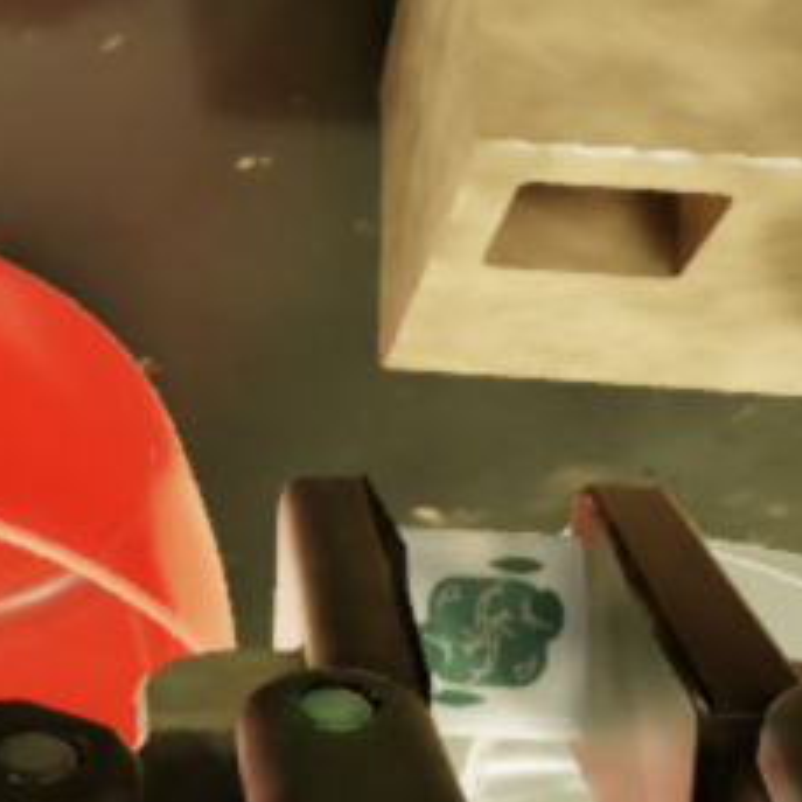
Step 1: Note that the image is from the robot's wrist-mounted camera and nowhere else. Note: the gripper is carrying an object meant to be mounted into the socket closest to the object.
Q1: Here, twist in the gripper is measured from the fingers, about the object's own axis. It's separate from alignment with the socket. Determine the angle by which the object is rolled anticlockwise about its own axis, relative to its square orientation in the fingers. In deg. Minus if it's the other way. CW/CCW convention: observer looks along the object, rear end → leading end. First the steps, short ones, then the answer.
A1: Across its leading end, its midline runs from [370, 534] to [566, 544]
Square in the fingers, that would run from [370, 534] to [566, 543]
So it's rolled about 0°
Final answer: 0
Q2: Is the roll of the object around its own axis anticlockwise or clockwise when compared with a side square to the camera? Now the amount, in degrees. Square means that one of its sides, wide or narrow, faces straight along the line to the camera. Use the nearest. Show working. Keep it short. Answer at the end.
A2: Across its leading end, its midline runs from [370, 534] to [566, 544]
Square to the camera, that would run from [369, 535] to [568, 542]
So it's rolled about 11° clockwise
Final answer: 11° clockwise
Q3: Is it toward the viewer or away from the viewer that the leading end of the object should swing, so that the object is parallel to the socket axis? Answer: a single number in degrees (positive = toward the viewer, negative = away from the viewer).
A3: -11
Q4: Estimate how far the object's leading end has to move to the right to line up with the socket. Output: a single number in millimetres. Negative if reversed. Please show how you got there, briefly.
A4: Leading end at [468, 539], socket at [602, 232]
Gap along the axis ≈ 26.3 mm
Pushed straight in, it lands at [466, 245]
Its miss has a component of 135.6 px to the left
Scale that way ≈ 12.02 px/mm
Offset = 135.6 / 12.02 = 11.3 mm
Final answer: +11.3
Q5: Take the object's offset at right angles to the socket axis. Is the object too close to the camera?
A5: No.
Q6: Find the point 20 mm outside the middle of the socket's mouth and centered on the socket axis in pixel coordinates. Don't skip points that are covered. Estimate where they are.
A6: [609, 457]
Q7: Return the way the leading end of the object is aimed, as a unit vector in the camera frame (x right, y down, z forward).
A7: [0.05, -0.98, 0.19]
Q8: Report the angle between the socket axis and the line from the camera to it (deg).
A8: 66
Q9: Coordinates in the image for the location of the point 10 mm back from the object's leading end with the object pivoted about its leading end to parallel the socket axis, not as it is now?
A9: [468, 659]
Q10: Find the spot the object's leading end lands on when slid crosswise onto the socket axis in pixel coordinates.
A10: [611, 532]
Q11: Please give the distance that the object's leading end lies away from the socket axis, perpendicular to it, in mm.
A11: 11.5
